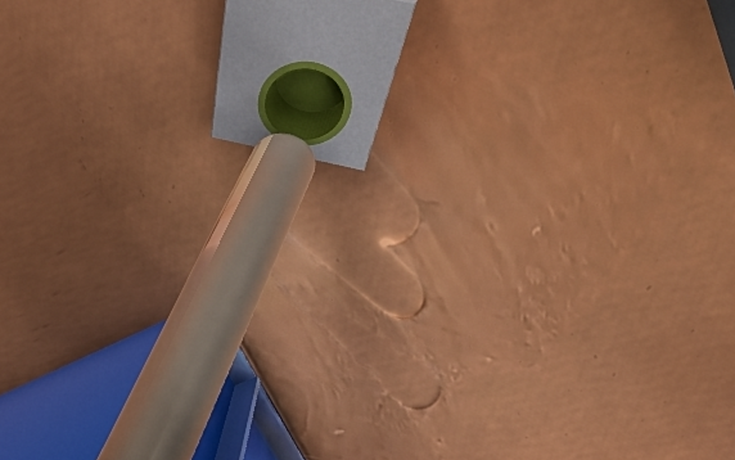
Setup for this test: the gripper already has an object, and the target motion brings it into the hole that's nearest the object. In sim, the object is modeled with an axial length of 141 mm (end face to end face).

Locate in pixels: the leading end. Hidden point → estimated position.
(285, 157)
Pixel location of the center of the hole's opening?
(303, 105)
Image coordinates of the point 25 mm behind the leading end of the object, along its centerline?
(257, 217)
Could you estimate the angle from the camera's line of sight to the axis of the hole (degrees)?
34
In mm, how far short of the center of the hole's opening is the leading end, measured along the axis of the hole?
23.4 mm
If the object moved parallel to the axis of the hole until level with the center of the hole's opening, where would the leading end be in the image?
(301, 110)
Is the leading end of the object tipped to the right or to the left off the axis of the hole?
right
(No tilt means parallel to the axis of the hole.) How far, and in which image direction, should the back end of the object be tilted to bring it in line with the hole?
4° to the right
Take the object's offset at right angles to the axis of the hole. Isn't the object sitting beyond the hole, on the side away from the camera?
Yes
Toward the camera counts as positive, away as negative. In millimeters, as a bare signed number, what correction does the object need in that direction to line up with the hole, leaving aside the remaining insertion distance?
1.7
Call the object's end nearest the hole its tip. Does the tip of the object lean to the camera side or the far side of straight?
It leans to the camera side, by 5°.
